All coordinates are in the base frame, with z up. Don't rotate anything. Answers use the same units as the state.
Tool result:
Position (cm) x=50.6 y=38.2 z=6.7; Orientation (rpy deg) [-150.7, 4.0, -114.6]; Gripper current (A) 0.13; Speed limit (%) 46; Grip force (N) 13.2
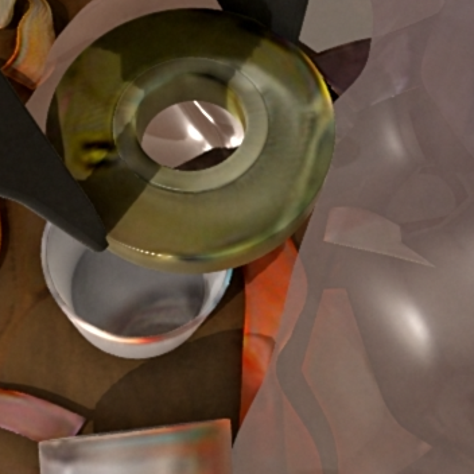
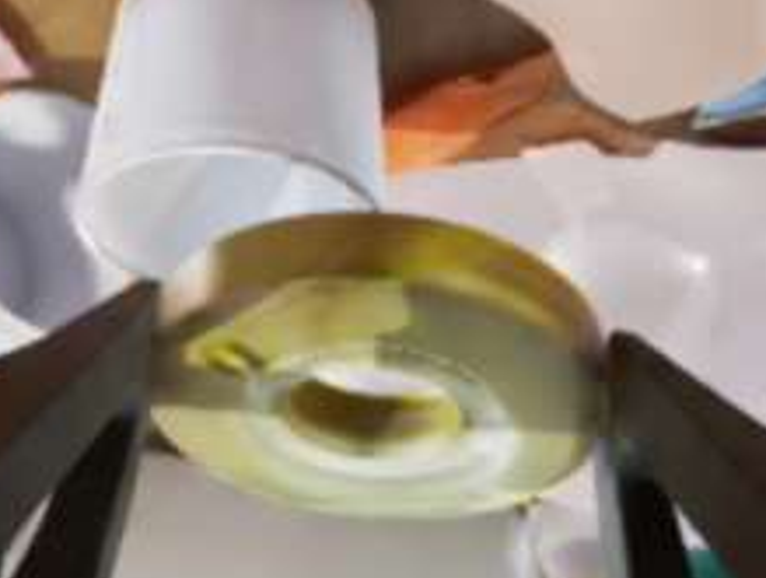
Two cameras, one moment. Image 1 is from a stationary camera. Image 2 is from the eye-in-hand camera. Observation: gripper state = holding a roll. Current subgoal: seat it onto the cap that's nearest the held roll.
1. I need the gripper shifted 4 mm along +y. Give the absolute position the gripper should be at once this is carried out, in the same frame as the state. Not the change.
x=50.6 y=38.6 z=6.7
